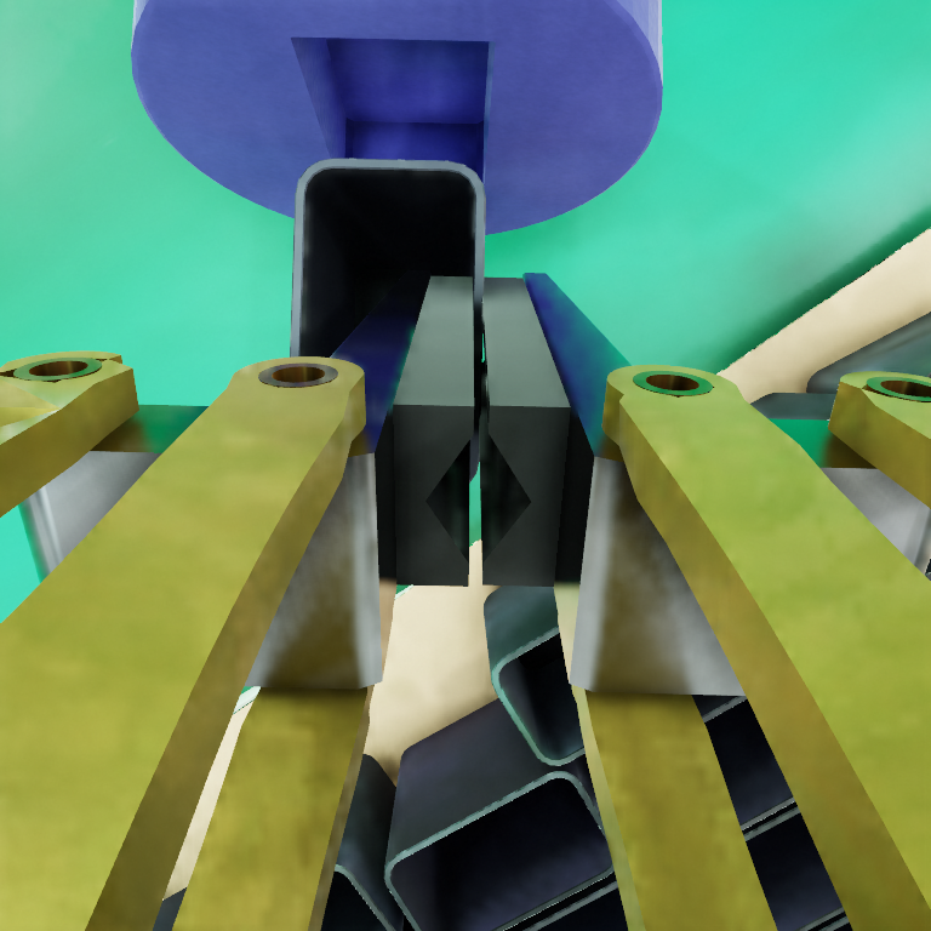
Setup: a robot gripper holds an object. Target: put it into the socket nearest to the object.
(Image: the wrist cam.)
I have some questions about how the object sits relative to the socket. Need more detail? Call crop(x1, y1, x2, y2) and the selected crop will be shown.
crop(120, 0, 560, 440)
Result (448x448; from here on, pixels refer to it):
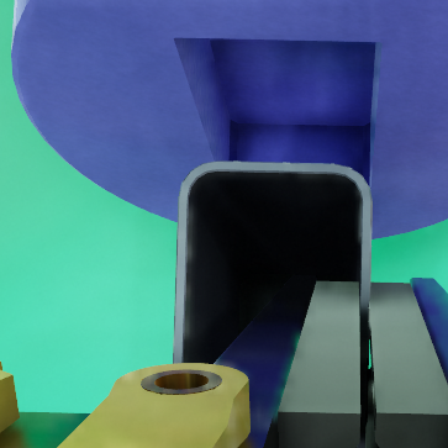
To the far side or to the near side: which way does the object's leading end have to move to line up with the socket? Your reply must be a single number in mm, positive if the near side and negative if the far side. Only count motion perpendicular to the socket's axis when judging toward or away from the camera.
0
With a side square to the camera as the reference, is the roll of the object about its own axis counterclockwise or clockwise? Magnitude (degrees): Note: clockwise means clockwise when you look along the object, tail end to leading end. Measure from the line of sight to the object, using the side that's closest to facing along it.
counterclockwise, 5°
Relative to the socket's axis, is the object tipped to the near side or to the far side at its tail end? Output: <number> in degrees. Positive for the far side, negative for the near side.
4
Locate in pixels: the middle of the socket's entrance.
[290, 139]
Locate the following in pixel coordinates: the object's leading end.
[290, 225]
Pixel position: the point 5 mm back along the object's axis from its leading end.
[289, 250]
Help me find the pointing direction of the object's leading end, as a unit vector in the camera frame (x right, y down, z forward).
[0.02, -1.00, 0.03]
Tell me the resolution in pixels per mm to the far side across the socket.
2.9
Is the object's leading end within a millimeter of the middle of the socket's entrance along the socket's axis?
no
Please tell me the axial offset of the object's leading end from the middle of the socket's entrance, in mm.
17 mm
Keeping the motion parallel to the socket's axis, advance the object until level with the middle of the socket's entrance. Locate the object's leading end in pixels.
[292, 140]
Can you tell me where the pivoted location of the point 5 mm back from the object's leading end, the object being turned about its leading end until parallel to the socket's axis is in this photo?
[289, 250]
